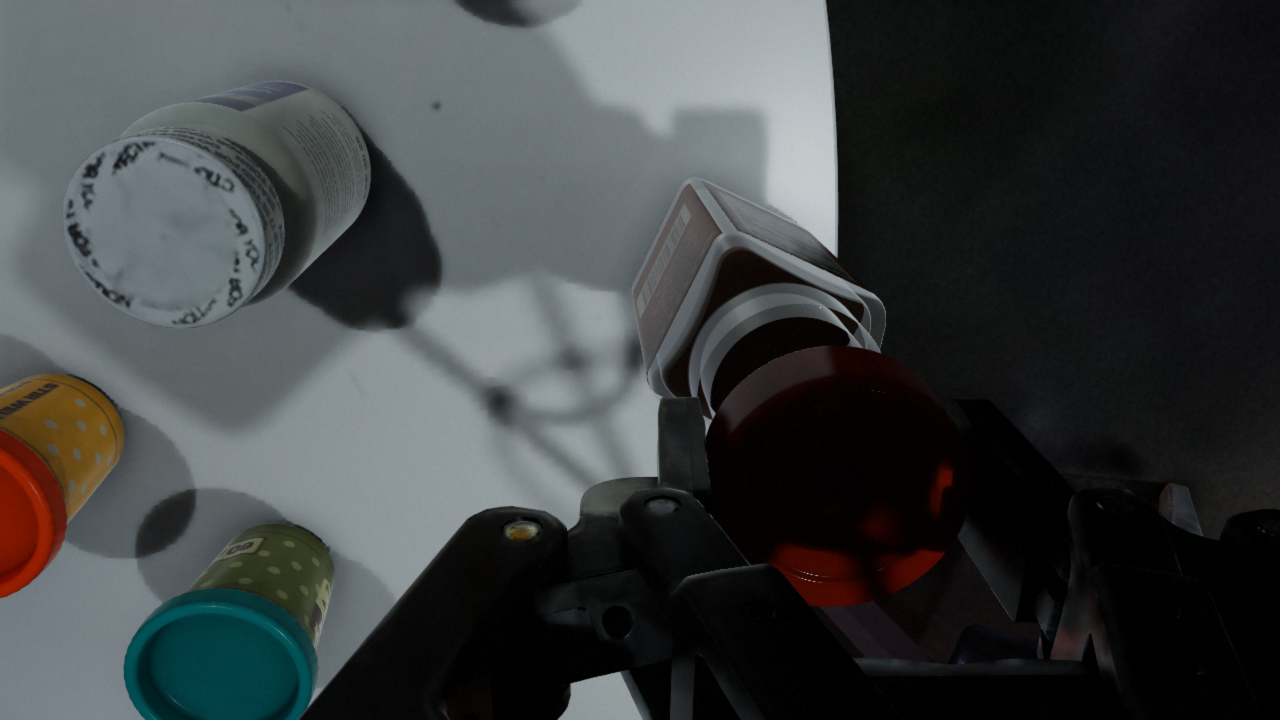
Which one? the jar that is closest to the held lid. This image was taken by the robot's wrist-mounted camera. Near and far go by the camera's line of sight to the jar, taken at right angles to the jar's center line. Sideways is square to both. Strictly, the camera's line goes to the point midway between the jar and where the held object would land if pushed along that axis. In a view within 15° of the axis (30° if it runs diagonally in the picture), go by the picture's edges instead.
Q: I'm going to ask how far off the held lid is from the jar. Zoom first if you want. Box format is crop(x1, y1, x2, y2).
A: crop(670, 260, 1050, 640)
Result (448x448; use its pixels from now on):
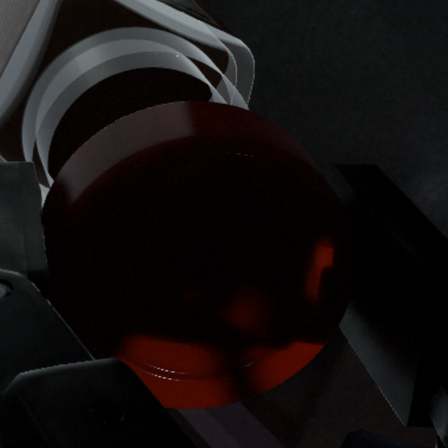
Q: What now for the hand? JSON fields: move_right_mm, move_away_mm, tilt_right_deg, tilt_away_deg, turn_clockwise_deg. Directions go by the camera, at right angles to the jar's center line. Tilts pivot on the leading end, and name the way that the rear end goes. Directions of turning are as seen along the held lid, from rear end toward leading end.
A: {"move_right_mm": 0.5, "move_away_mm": -4.3, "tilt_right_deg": 3, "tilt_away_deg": 0, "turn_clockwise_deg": 0}
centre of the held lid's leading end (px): x=182, y=236
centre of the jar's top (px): x=145, y=161
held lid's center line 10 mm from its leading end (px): x=196, y=269
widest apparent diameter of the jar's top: 230 px
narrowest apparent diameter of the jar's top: 206 px
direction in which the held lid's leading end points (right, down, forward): [-0.01, -0.37, 0.93]
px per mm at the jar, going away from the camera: 5.4
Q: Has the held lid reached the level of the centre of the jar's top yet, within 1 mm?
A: no
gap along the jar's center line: 20 mm
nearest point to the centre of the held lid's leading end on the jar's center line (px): x=173, y=213
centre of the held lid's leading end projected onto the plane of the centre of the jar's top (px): x=153, y=183
